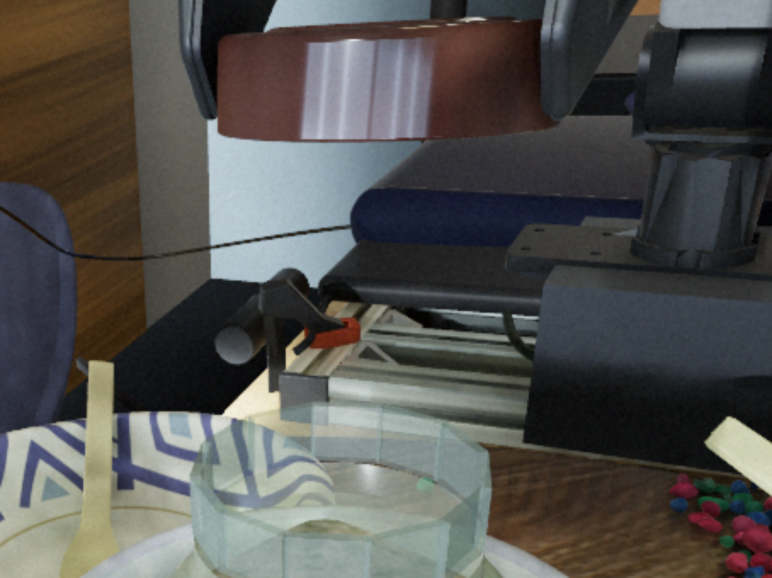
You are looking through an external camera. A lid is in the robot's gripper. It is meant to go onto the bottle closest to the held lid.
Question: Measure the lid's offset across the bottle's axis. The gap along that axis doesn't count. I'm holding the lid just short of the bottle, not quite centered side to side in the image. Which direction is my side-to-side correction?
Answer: Leftward.
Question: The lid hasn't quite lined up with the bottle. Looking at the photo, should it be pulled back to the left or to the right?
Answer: It should be pulled back to the left.
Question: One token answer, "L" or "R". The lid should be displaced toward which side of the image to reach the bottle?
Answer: L
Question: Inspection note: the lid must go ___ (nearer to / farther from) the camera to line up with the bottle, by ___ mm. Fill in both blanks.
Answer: Nearer to, 28.4 mm
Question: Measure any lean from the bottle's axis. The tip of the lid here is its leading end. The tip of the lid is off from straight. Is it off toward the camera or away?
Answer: toward
